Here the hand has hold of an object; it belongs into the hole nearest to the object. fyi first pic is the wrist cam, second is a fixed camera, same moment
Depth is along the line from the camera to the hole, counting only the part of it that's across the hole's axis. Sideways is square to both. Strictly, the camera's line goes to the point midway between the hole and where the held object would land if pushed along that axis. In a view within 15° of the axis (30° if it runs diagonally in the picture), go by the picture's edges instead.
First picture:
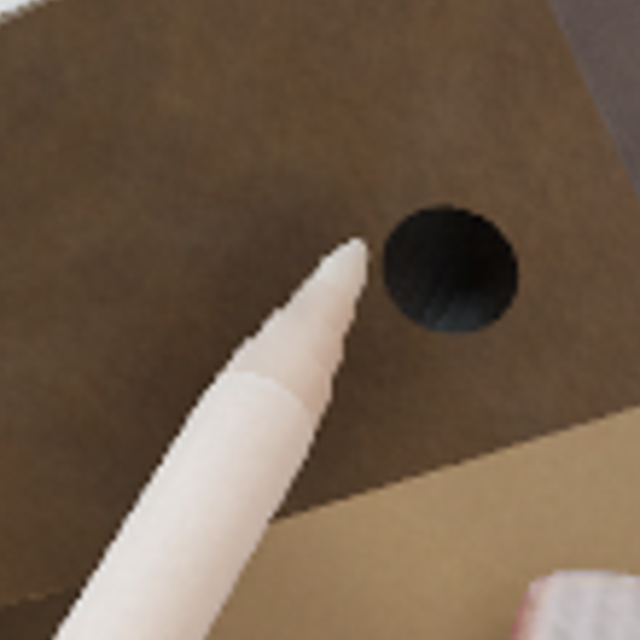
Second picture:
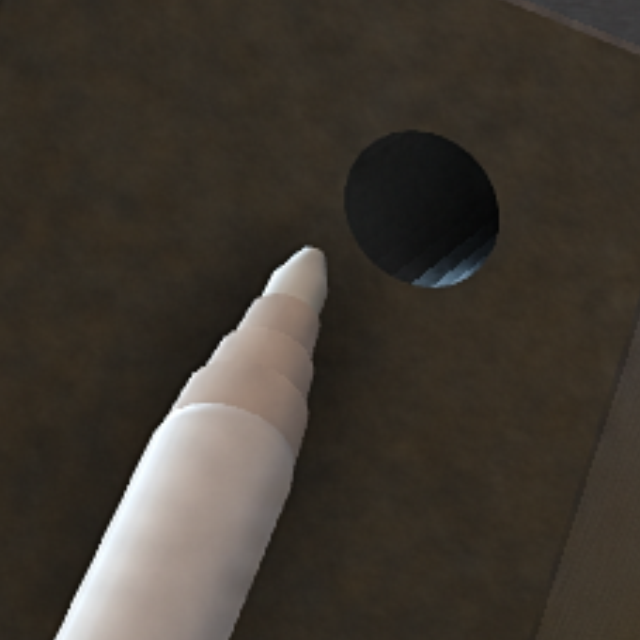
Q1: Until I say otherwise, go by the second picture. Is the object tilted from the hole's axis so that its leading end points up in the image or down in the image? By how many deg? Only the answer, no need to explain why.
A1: Up, 21.3°
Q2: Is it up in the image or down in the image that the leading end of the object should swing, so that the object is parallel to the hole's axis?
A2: Down
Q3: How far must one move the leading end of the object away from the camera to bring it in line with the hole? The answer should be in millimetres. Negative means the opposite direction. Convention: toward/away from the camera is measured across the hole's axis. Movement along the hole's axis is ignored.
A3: -6.3
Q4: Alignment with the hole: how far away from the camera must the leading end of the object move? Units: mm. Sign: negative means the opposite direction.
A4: -6.3
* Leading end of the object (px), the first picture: [359, 245]
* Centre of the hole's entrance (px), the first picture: [449, 271]
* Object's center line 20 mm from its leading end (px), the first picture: [243, 444]
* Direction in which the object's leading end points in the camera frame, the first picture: [0.43, -0.71, 0.56]
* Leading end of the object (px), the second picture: [313, 253]
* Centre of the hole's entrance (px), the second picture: [421, 209]
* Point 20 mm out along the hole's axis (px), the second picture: [265, 323]
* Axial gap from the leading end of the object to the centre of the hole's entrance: 2.5 mm
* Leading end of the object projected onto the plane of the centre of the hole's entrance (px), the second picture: [332, 240]
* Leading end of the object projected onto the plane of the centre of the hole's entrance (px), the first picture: [368, 232]
